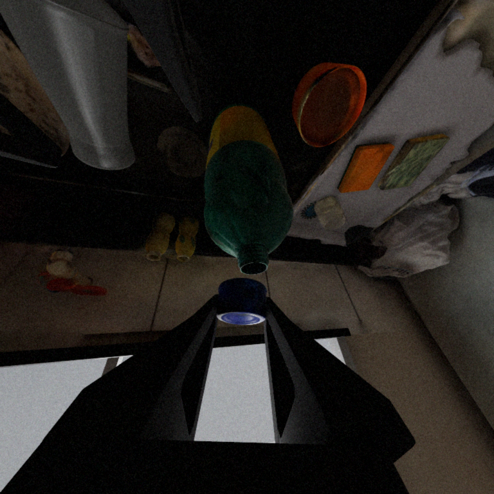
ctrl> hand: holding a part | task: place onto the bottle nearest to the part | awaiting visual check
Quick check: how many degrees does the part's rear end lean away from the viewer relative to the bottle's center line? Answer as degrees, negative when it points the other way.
-6
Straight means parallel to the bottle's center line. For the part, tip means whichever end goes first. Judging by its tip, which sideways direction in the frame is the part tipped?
Right
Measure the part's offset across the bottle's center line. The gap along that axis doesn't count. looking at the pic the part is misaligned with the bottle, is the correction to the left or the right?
to the right
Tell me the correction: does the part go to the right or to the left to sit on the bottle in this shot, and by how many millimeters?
To the right, 10.7 millimeters
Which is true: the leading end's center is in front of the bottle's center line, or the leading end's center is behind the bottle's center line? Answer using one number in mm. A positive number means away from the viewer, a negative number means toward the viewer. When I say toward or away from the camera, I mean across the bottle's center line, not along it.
-24.8
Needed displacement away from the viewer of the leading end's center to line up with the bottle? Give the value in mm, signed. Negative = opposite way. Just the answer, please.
24.8
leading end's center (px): (242, 289)
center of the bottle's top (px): (253, 268)
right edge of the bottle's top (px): (268, 267)
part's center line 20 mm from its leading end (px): (241, 318)
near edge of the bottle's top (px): (253, 262)
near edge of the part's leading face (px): (240, 277)
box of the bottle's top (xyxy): [239, 262, 268, 274]
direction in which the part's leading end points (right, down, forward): [0.03, -0.77, 0.64]
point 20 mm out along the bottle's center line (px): (256, 289)
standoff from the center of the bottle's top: 27.2 mm
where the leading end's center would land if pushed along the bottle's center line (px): (240, 256)
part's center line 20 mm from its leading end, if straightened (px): (244, 319)
